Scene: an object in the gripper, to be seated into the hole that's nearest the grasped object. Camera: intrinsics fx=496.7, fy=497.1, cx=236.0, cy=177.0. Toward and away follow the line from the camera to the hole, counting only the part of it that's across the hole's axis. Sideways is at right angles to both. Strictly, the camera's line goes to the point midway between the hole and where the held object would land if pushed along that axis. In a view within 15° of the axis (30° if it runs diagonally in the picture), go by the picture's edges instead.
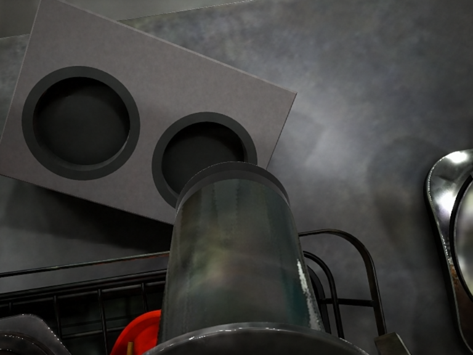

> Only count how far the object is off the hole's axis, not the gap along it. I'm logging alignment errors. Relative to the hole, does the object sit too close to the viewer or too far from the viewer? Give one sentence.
It sits too far from the viewer.
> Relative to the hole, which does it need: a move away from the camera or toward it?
toward
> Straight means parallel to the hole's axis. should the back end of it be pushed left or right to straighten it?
right
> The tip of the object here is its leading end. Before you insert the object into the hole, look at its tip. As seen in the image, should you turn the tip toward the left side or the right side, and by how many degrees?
The left side, 11.5 degrees
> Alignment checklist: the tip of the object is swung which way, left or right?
right
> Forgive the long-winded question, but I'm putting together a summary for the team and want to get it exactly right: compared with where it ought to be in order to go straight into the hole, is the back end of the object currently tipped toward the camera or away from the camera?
Away
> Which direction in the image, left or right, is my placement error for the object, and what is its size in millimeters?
Right, 1.2 mm
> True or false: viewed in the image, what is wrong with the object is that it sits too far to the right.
True
